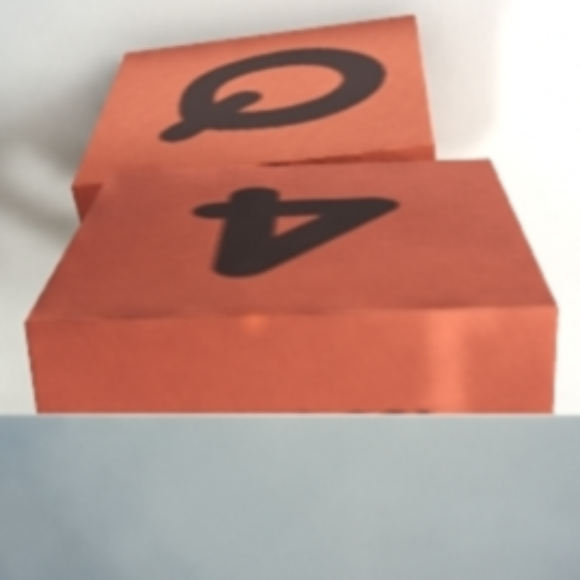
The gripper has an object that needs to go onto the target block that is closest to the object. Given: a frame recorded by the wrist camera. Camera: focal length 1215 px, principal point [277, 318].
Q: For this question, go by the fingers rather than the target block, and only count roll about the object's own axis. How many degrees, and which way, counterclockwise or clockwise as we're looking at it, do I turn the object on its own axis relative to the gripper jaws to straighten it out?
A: 2 degrees clockwise
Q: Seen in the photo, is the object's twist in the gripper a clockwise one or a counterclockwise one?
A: It's a counterclockwise twist.
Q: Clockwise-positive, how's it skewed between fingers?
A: -2°
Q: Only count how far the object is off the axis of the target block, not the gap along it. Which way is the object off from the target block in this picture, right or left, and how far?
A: Right, 4.2 mm
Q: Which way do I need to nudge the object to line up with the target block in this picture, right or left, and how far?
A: Left, 4.2 mm
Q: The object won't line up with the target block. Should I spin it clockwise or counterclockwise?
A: Spin it 6° counterclockwise.
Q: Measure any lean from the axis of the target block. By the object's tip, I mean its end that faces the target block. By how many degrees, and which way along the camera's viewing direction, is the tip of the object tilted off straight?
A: 10° away from the camera
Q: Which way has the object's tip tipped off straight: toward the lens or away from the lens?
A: Away from the lens, by 10°.
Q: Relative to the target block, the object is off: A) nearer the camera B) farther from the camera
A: A
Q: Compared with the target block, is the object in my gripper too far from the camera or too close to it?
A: It's too close to the camera.
